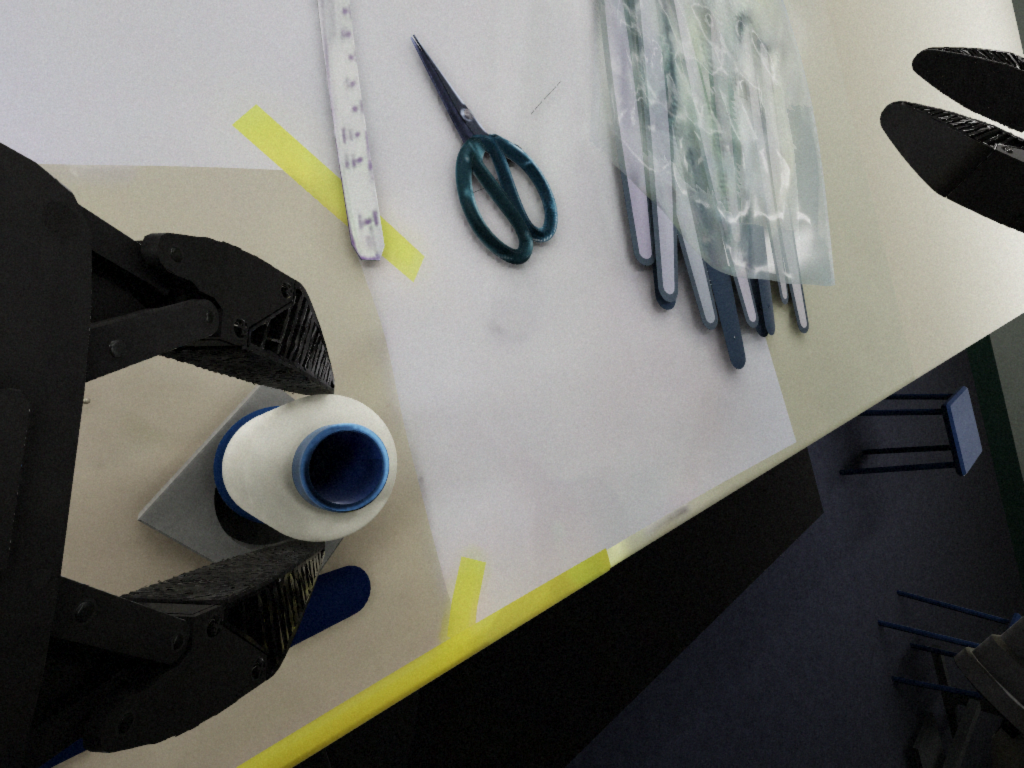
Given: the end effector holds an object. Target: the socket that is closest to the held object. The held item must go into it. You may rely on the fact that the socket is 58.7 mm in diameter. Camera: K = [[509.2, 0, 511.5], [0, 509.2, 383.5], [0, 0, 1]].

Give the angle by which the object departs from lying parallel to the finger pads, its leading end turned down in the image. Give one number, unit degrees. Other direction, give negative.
1
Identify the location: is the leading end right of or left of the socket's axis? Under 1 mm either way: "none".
Left
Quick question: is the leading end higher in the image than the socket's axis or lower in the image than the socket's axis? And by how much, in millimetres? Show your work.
Leading end at (280, 464), socket at (280, 492)
Gap along the axis ≈ 6.7 mm
Pushed straight in, it lands at (277, 464)
Its miss has a component of 29.0 px up in the image
Scale that way ≈ 2.0 px/mm
Offset = 29.0 / 2.0 = 14.5 mm
Answer: Higher, 14.5 mm
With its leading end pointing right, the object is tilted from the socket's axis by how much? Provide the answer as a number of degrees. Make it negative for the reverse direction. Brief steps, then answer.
Leading end at (280, 464)
50 mm back along its center line: (302, 464)
If it were straight, that would be at (304, 465)
The difference has a component of 2.1 px left
At about 2.5 px/mm, that's 2.1 / 2.5 = 0.8 mm
Its tail end leans asin(0.8 / 50) = 1° that way, so its leading end points right
Answer: 1
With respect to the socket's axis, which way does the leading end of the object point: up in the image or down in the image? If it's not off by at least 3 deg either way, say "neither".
neither
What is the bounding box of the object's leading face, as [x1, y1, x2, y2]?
[213, 406, 338, 523]
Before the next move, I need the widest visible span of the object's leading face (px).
127 px
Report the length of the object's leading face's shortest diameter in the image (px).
115 px
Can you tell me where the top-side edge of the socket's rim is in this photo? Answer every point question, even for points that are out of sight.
(284, 434)
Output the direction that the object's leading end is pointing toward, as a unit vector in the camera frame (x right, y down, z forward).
[-0.56, 0.12, 0.82]
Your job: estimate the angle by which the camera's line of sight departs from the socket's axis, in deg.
12 deg
